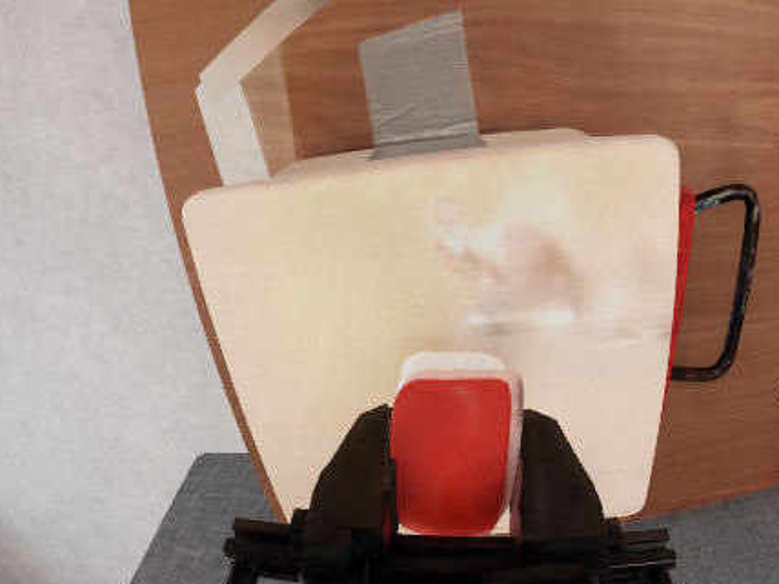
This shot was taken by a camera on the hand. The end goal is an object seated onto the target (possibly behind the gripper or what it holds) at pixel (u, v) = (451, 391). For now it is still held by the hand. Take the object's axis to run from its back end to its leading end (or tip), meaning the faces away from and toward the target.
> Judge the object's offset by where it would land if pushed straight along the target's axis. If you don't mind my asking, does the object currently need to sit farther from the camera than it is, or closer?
farther
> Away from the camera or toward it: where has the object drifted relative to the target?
Toward it
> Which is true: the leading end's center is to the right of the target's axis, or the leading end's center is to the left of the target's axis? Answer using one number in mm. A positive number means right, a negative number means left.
-0.3
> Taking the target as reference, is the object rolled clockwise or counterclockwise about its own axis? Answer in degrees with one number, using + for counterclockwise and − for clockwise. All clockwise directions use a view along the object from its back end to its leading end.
-7.3
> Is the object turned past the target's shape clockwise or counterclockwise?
clockwise
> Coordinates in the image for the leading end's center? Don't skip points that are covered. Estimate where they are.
(451,419)
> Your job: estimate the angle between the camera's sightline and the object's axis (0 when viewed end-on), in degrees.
39.5
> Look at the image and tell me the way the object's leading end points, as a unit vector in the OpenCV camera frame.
[0.08, -0.43, 0.90]
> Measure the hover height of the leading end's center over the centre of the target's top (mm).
26.7
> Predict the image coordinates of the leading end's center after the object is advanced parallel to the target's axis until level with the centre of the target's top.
(450,369)
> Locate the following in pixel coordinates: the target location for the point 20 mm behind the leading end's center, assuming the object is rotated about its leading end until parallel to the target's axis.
(452,467)
